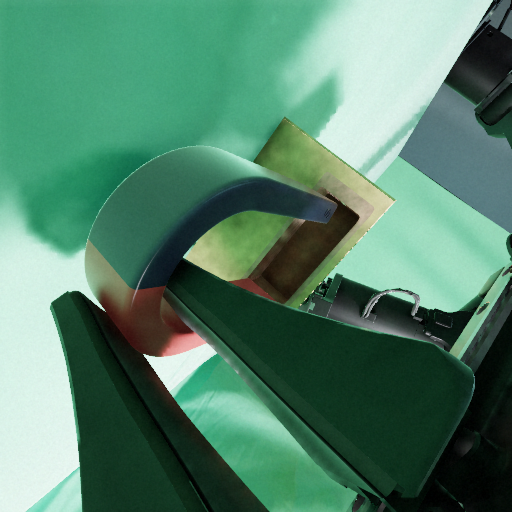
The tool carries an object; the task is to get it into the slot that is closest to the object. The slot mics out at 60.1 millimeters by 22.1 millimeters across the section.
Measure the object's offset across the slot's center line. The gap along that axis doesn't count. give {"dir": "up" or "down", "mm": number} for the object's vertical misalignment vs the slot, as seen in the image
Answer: {"dir": "up", "mm": 0.8}

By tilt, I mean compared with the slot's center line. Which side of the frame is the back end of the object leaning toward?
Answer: Left

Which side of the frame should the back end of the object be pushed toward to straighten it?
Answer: Right

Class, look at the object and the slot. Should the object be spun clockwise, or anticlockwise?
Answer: clockwise

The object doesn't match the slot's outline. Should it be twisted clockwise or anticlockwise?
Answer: clockwise

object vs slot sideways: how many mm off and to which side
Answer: 3.8 mm, left

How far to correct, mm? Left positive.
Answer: -3.8 mm

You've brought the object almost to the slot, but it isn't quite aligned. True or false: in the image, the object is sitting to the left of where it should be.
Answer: True

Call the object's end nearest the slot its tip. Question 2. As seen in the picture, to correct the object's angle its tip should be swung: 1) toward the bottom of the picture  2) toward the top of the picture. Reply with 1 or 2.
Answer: 2

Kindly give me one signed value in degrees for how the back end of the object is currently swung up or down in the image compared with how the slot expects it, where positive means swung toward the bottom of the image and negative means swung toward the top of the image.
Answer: -3°
